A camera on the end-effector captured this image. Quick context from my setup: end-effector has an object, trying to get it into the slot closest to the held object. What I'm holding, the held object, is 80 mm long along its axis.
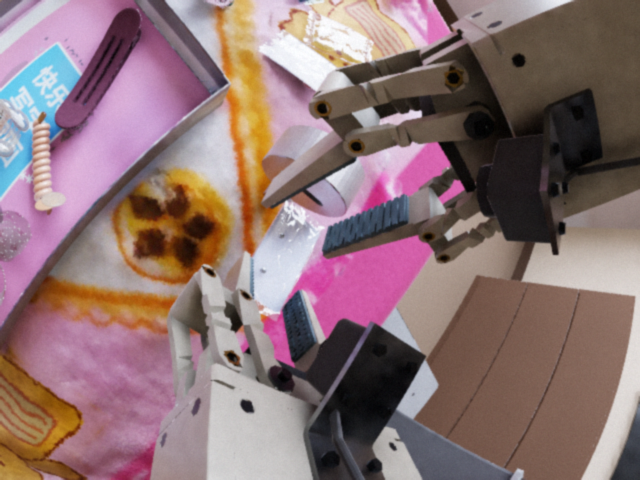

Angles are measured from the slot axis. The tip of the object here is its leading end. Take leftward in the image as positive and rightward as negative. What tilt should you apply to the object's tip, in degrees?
-2.0°
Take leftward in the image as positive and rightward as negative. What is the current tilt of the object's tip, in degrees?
2.0°
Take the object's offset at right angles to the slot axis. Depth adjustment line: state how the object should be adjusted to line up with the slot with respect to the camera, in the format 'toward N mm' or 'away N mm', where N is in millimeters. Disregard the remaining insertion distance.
toward 19 mm
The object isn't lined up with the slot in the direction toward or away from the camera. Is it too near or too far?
Too far
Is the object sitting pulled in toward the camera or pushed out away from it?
Pushed out away from the camera, 19 mm.
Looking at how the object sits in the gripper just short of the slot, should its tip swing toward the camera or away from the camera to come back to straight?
Its tip should swing 9.6° toward the camera.
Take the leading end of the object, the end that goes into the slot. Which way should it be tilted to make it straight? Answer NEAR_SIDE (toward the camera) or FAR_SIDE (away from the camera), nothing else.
NEAR_SIDE
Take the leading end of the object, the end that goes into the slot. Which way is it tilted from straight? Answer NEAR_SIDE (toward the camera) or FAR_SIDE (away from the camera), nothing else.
FAR_SIDE
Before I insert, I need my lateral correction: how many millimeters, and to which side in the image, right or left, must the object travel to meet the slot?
12 mm, left
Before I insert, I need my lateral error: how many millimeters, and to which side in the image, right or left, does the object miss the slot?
12 mm, right
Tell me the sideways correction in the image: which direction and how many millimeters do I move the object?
Left, 12 mm
